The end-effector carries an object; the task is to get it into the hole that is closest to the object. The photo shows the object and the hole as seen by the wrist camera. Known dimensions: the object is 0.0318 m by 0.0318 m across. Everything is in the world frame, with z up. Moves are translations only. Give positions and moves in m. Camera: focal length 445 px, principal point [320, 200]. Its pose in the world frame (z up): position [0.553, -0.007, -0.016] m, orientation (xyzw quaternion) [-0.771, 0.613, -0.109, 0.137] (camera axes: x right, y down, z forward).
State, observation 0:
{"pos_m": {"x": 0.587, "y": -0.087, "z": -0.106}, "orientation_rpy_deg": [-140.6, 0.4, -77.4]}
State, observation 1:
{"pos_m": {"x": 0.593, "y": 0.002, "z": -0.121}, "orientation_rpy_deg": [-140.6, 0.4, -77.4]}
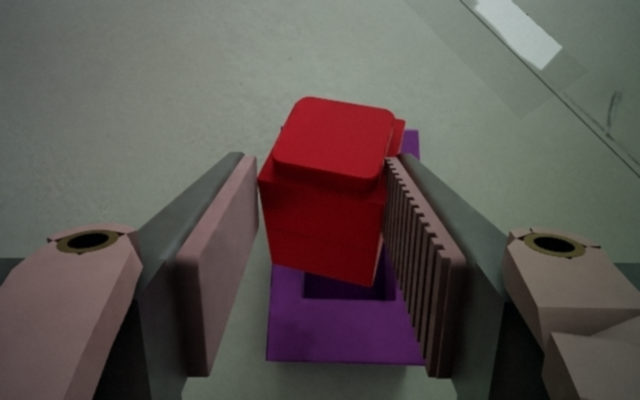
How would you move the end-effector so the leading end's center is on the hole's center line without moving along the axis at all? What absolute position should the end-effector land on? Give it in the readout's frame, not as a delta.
{"x": 0.595, "y": -0.004, "z": -0.121}
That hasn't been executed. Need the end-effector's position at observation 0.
{"x": 0.587, "y": -0.087, "z": -0.106}
